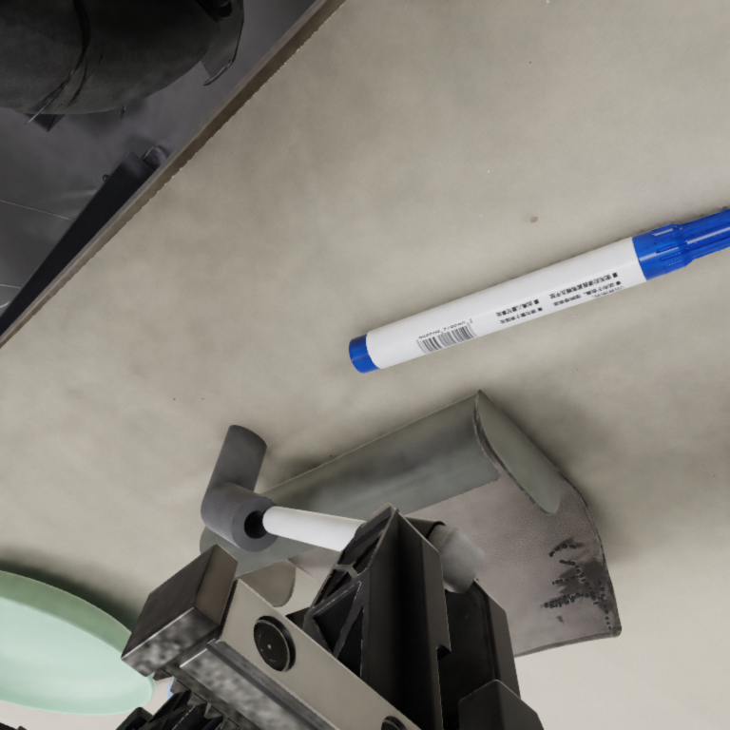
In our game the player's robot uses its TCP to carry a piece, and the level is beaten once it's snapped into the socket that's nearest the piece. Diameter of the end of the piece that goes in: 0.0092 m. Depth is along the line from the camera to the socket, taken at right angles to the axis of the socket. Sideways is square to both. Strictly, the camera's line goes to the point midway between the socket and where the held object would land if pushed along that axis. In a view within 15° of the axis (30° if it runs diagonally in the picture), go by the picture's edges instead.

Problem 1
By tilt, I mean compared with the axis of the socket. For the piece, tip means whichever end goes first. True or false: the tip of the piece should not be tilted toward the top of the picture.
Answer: False
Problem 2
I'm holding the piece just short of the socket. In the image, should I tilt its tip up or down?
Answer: Up
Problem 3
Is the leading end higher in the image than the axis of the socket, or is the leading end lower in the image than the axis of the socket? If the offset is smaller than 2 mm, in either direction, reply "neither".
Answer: Higher
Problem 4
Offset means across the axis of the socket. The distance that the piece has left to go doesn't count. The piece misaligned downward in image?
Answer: No
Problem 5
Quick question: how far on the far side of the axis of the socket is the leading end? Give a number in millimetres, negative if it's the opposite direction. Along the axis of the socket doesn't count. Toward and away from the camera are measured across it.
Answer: 2
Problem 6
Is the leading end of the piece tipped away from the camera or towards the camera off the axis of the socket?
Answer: Away
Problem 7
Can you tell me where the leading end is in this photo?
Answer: (269, 518)
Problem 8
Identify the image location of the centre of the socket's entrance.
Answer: (257, 524)
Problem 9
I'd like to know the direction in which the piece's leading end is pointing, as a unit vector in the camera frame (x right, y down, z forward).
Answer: [-0.48, 0.12, 0.87]
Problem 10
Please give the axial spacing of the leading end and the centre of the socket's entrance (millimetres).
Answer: 3
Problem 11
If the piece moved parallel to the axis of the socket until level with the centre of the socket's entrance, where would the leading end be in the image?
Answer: (266, 517)
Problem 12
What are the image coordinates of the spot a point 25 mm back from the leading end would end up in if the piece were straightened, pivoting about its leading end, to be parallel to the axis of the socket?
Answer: (301, 534)
